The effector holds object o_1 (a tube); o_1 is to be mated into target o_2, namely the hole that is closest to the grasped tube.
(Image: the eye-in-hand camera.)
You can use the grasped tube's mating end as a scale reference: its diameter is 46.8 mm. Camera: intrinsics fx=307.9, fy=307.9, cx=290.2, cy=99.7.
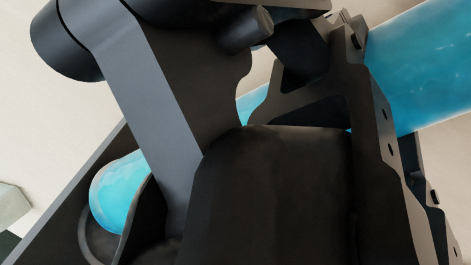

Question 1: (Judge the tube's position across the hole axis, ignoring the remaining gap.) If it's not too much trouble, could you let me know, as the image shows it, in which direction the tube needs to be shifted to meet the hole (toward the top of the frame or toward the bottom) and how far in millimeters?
Toward the bottom of the frame, 17 mm

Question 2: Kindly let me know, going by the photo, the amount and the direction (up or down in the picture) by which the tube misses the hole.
Up, 17 mm

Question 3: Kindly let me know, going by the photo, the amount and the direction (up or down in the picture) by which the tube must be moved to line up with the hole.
Down, 17 mm

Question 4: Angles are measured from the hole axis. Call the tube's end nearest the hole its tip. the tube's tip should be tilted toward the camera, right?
no

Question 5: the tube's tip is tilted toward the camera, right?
yes
